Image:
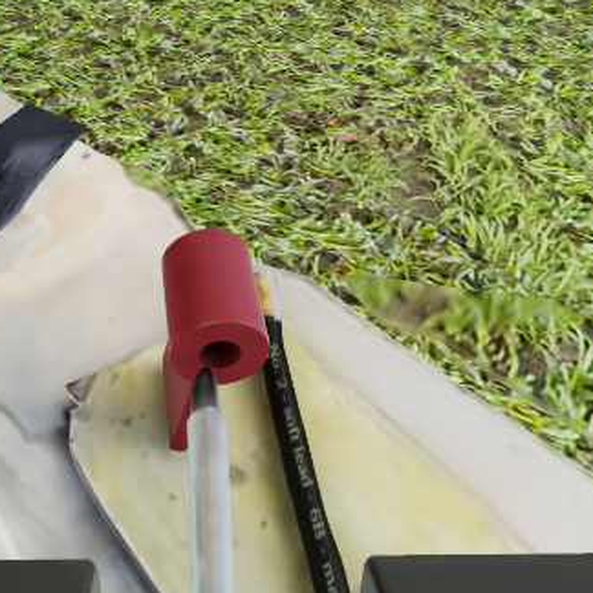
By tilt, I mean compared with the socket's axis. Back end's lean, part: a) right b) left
b

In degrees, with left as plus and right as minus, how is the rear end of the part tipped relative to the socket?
+4.0°

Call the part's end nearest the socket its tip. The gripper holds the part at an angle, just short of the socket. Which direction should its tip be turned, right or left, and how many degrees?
Left, 4.0 degrees

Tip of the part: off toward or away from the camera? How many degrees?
Away, 17.6°

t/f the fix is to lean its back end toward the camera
false

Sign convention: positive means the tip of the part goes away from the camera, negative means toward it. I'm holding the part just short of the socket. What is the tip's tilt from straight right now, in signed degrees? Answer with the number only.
17.6

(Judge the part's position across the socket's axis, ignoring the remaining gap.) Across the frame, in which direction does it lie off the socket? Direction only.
left

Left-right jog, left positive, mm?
-4.7 mm

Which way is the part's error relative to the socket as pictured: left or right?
Left
